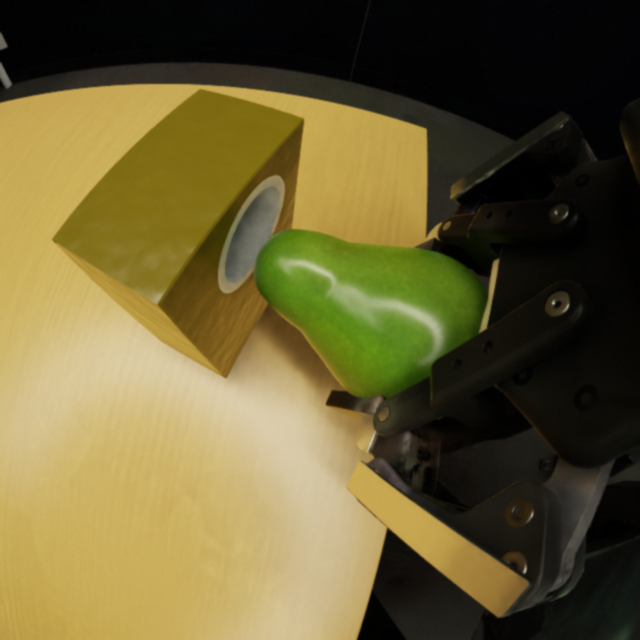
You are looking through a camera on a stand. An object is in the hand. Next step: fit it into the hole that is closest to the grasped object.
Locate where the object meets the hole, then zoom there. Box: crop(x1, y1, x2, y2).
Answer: crop(170, 70, 550, 450)
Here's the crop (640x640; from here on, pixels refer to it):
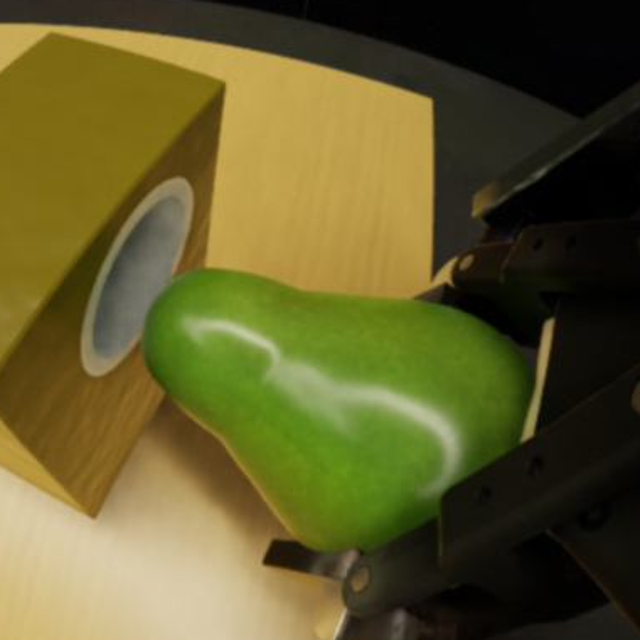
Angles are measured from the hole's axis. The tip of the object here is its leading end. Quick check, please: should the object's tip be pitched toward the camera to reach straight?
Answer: No
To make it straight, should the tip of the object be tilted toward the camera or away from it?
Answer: The tip should be tilted 6° away from the camera.
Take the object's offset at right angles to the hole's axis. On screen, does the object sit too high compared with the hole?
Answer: No
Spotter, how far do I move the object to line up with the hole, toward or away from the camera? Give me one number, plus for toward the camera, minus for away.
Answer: +3 mm
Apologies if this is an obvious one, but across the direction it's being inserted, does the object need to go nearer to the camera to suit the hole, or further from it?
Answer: nearer
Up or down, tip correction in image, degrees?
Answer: Down 3°
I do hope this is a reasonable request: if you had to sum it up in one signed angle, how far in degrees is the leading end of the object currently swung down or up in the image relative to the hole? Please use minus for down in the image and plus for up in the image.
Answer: +3°
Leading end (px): (152, 306)
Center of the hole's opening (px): (141, 278)
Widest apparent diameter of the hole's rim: 177 px
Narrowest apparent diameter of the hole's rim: 56 px
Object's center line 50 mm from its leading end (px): (348, 413)
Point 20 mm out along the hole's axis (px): (223, 316)
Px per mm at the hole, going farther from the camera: 1.4
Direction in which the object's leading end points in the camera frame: [-0.88, -0.47, -0.08]
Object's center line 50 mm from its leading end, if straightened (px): (357, 406)
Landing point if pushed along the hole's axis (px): (136, 299)
